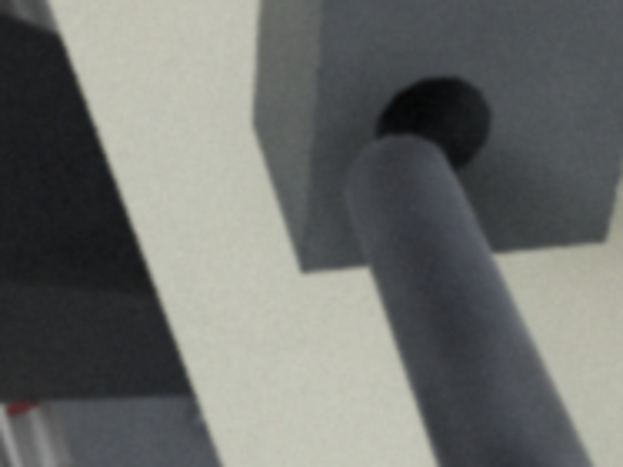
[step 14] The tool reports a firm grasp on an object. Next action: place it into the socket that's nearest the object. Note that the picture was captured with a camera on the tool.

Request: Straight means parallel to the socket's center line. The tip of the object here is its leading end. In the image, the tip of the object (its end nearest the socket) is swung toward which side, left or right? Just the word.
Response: right
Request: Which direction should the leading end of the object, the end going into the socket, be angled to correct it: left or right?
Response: left
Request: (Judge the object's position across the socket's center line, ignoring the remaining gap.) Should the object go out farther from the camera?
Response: Yes
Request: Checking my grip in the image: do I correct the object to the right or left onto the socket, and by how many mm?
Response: Right, 5.8 mm
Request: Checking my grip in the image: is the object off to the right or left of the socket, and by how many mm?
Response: Left, 5.8 mm
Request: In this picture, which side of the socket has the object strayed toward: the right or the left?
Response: It has strayed toward the left.
